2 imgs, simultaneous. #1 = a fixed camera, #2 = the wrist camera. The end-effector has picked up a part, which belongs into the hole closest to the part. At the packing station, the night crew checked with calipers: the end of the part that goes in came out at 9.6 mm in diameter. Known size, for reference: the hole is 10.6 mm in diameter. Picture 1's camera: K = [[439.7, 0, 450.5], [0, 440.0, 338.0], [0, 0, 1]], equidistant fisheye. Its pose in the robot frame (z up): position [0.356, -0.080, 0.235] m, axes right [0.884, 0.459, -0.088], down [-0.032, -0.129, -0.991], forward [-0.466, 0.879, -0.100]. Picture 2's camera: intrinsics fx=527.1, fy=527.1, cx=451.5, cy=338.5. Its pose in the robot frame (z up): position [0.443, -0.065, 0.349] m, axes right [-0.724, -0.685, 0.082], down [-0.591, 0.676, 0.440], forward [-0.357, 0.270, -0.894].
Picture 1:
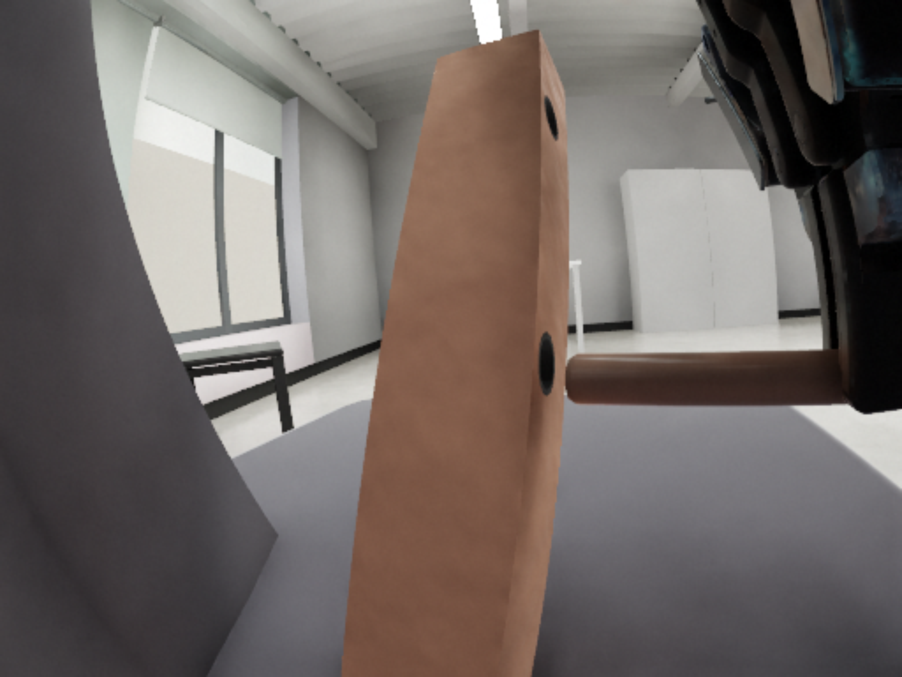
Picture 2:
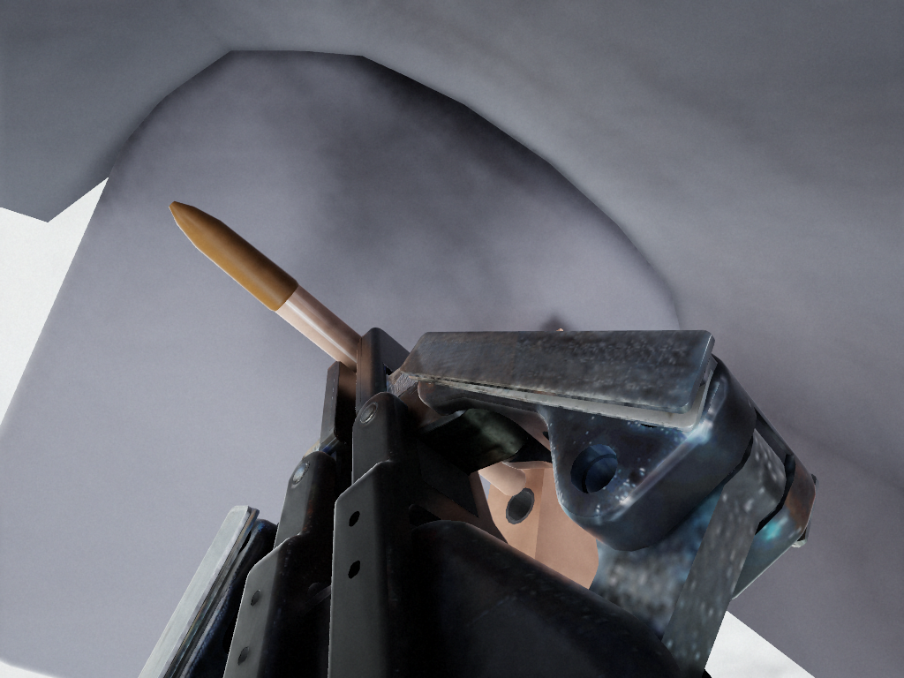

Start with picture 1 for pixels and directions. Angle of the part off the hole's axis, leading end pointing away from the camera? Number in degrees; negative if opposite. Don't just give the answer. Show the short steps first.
Leading end at x=570, y=378
30 mm back along its center line: x=731, y=379
If it were straight, that would be at x=730, y=376
The difference has a component of 1.1 px towards the camera
At about 0.8 px/mm, that's 1.1 / 0.8 = 1.4 mm
Its back end leans asin(1.4 / 30) = 3° that way, so its leading end points away from the camera
Final answer: 3

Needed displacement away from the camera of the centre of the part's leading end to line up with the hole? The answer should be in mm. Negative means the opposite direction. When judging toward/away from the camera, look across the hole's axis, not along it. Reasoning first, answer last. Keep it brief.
Picture 1: leading end at x=570, y=378, hole at x=547, y=363
Picture 2: leading end at x=516, y=484, hole at x=519, y=505
Let g be the gap along the axis, d the offset away from picture 1's camera, and s the offset downward in picture 1
s ≈ 2.9 mm
In picture 1 it looks 4.4 mm out along the axis: 0.96 g + 0.26 d = 4.4
In picture 2 it looks -5.0 mm across the axis (down is positive): 0.77 d - 0.63 s = -5.0
Solving: g = 5.7 mm, d = -4.1 mm
Final answer: 4.1

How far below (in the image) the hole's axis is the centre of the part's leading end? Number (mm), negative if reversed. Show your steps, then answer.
Leading end at x=570, y=378, hole at x=547, y=363
Gap along the axis ≈ 5.7 mm
Pushed straight in, it lands at x=541, y=378
Its miss has a component of 14.9 px down in the image
Scale that way ≈ 5.1 px/mm
Offset = 14.9 / 5.1 = 2.9 mm
Final answer: 2.9
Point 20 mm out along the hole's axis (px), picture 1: x=646, y=362
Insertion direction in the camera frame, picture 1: [-0.88, 0.03, 0.47]
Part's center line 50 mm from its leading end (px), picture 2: x=406, y=394
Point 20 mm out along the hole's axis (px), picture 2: x=477, y=475
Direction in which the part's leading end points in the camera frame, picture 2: [0.69, 0.63, 0.36]
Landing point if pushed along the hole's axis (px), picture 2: x=528, y=493
